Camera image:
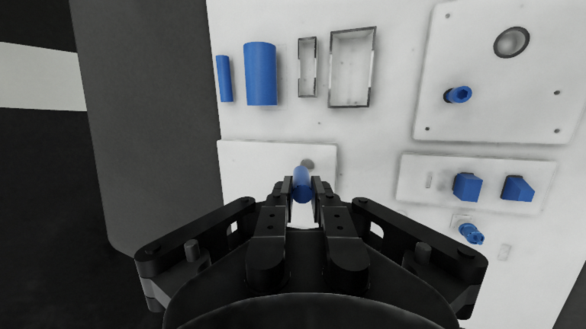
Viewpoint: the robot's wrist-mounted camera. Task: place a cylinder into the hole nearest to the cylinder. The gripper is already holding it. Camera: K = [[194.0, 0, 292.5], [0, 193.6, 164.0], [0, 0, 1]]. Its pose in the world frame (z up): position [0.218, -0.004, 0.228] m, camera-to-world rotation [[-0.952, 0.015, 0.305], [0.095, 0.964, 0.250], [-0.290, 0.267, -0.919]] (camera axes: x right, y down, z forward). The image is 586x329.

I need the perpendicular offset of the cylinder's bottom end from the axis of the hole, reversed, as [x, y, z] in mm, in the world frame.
[-0.4, 0.2, 0.0]
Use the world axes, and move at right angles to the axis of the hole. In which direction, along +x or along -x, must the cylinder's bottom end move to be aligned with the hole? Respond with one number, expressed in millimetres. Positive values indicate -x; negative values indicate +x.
0.4
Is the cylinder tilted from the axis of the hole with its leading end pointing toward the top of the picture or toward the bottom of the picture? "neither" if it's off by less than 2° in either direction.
neither
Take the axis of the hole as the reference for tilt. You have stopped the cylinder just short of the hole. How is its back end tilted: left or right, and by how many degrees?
Right, 15°
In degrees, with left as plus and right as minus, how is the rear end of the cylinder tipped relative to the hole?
-15°
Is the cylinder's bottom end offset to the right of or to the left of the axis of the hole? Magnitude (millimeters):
0.4 mm left
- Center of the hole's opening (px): (307, 165)
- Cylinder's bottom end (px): (300, 172)
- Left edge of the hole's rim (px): (300, 165)
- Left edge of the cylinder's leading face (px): (293, 172)
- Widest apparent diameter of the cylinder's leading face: 16 px
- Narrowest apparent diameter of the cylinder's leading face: 15 px
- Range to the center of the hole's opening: 22.1 cm
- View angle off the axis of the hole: 21°
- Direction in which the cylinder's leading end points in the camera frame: [0.03, -0.29, 0.96]
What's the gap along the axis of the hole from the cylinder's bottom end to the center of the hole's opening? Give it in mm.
Unclear from this far: probably 14 to 37 mm. A closer look would help.
